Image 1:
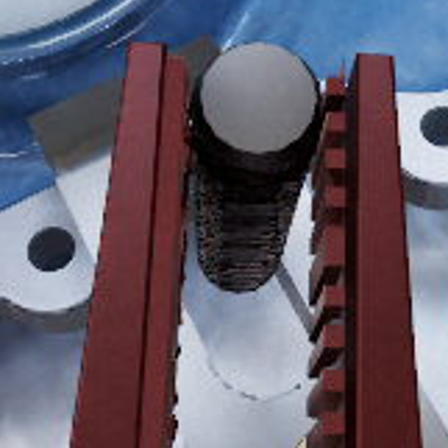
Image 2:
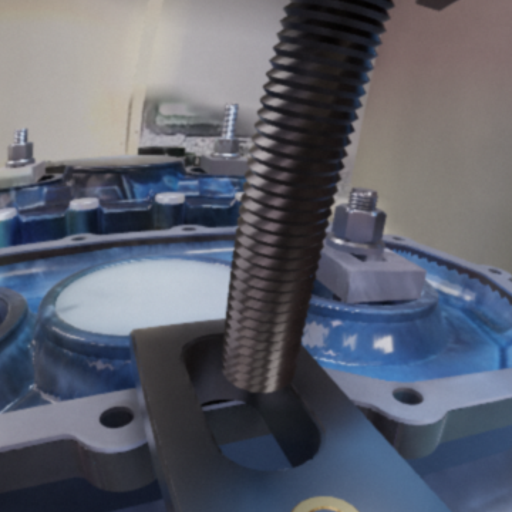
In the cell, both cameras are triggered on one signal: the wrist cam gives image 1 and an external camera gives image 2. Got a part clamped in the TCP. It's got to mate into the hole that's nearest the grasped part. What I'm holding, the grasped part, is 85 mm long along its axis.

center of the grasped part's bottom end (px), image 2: x=258, y=366
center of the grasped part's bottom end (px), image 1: x=239, y=250
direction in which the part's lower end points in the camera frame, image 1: [-0.08, 0.33, 0.94]
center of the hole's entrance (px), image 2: x=243, y=389

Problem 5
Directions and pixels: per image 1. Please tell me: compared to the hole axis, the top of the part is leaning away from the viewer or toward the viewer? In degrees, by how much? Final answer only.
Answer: toward, 10 deg

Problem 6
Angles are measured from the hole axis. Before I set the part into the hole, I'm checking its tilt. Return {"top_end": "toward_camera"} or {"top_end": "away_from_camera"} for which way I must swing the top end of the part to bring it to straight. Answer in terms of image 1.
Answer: {"top_end": "away_from_camera"}

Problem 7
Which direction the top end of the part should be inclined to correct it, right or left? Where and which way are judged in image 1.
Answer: It should be inclined to the left.

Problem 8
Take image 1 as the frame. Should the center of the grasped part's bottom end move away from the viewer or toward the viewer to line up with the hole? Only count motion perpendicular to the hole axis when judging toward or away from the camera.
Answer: toward
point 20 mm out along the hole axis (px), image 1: x=217, y=226
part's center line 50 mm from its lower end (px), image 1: x=248, y=178
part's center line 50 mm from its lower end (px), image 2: x=309, y=107
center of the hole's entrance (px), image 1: x=226, y=269
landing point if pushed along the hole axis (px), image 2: x=257, y=386

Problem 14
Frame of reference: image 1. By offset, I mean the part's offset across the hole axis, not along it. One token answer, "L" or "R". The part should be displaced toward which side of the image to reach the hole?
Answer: L

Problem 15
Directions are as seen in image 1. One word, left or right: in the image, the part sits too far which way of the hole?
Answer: right
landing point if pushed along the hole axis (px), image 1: x=240, y=259

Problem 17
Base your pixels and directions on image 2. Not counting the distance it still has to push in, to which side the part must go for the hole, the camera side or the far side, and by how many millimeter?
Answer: To the camera side, 1.3 mm.

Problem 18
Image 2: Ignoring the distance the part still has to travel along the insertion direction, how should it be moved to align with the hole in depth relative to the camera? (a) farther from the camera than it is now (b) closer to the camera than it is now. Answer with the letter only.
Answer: b

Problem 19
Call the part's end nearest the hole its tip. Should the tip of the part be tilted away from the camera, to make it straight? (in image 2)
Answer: No

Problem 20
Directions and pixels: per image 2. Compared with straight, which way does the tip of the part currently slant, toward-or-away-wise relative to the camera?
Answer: Away from the camera
